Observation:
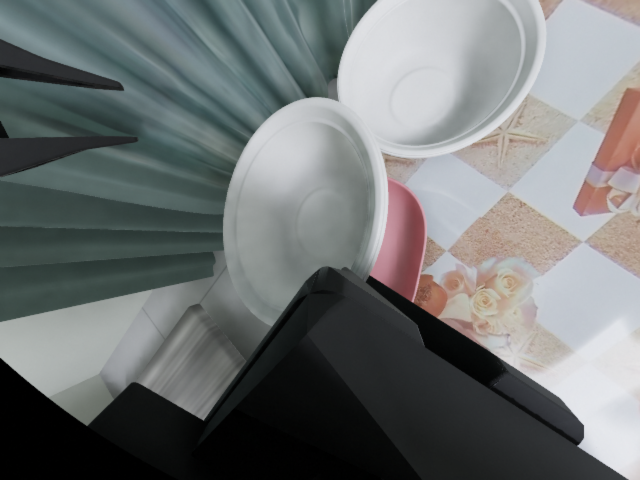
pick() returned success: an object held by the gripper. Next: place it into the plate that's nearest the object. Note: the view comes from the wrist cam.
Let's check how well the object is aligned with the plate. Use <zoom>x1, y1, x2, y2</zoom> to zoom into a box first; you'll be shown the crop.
<zoom>180, 30, 550, 400</zoom>
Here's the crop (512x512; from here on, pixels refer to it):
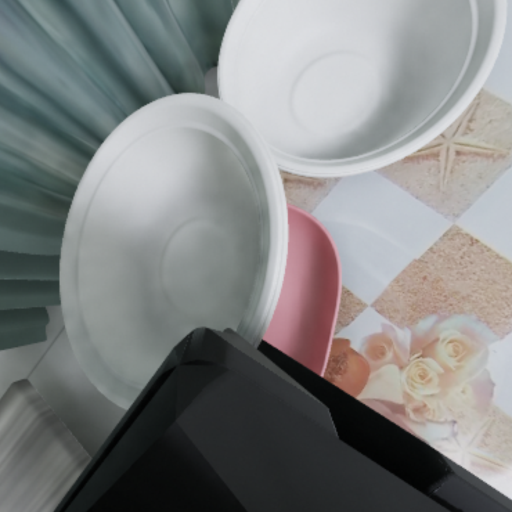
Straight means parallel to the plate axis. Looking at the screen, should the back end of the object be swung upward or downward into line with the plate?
downward
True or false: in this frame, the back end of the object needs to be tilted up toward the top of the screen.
False
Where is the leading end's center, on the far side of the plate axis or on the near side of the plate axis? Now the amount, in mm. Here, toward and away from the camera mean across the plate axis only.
Far side, 1 mm
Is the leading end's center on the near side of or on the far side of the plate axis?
Far side
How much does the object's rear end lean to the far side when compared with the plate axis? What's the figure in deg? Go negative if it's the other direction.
21
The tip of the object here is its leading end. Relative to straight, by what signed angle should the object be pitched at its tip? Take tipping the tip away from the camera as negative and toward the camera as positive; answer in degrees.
-21°
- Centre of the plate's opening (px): [213, 307]
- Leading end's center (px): [196, 268]
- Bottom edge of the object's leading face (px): [193, 339]
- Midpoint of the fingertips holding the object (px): [233, 345]
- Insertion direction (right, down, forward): [0.32, -0.01, 0.95]
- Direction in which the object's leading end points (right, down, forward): [0.64, 0.07, 0.77]
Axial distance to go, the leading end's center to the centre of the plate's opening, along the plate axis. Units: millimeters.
Hard to tell from this far: probably 17 to 37 mm. A closer look would help.
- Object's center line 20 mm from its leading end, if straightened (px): [183, 265]
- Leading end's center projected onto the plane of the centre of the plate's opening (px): [210, 270]
